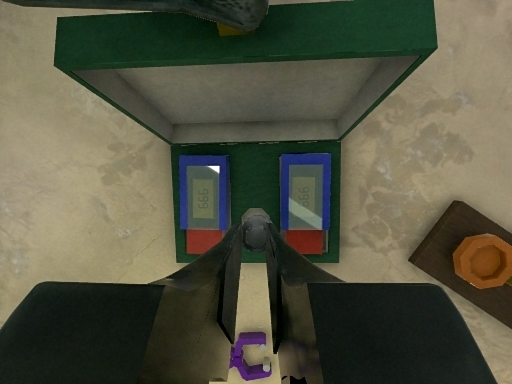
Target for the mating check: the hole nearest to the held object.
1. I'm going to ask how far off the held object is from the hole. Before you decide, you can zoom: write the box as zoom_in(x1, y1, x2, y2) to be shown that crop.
zoom_in(210, 170, 310, 270)
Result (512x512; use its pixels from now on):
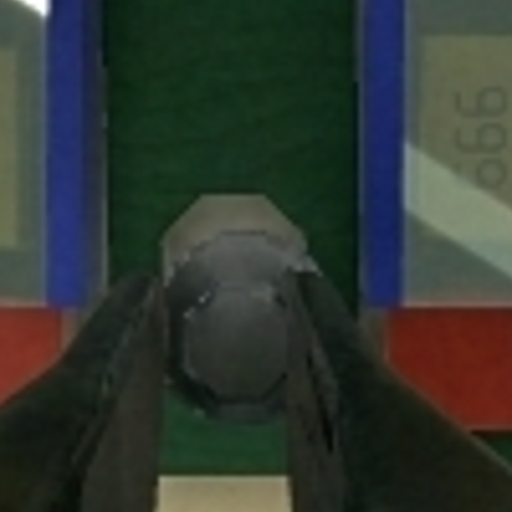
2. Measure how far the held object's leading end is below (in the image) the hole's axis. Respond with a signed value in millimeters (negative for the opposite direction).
-6.5
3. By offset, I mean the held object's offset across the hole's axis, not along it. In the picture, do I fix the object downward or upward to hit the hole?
Fix it downward in the picture.
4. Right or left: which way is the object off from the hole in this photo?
It's off to the right.
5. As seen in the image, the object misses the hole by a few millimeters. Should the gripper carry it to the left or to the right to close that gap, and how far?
To the left, 5.1 mm
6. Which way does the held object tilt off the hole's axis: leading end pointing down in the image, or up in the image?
down
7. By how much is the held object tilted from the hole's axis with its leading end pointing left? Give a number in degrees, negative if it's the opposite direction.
1
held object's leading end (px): (245, 319)
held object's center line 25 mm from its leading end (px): (240, 342)
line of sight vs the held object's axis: 7°
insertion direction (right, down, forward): [0.05, -0.09, 1.00]
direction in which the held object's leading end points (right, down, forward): [0.03, 0.07, 1.00]
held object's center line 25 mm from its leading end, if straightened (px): (237, 373)
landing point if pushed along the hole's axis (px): (257, 234)
